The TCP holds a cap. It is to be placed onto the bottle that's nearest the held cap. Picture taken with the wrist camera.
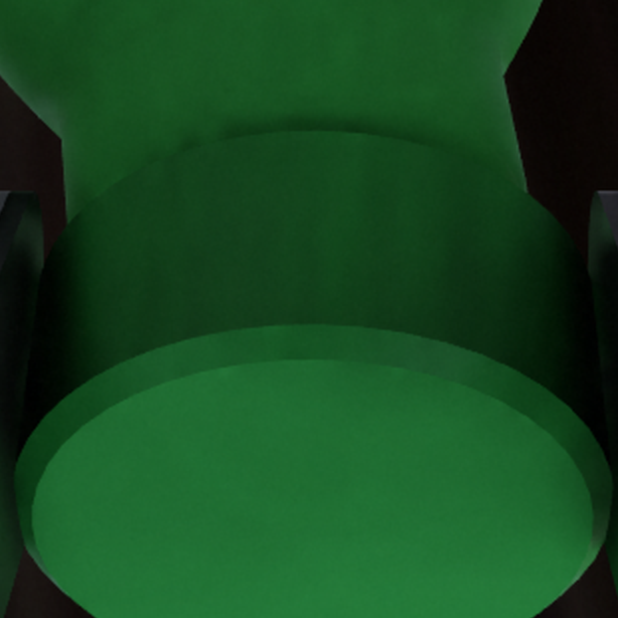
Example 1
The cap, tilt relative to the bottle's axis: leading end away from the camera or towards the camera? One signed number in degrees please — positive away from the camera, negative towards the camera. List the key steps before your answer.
If it were straight, the cap would be seen about 62° from end-on
It's seen about 52° from end-on
Its back end leans 62 - 52 = 10° towards the camera, so its leading end points away from the camera
=> 10
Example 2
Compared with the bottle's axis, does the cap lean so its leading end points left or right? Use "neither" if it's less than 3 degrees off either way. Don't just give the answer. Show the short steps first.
Leading end at (315, 321)
10 mm back along its center line: (314, 437)
If it were straight, that would be at (333, 448)
The difference has a component of 17.8 px left
At about 14.53 px/mm, that's 17.8 / 14.53 = 1.2 mm
Its back end leans asin(1.2 / 10) = 7° that way, so its leading end points right
=> right
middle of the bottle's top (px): (304, 258)
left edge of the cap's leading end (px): (40, 334)
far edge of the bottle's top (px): (319, 363)
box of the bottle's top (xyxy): [77, 130, 526, 367]
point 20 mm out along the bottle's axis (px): (340, 513)
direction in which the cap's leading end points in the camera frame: [0.00, -0.68, 0.74]
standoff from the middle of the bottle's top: 5.1 mm
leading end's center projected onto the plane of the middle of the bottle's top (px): (307, 260)
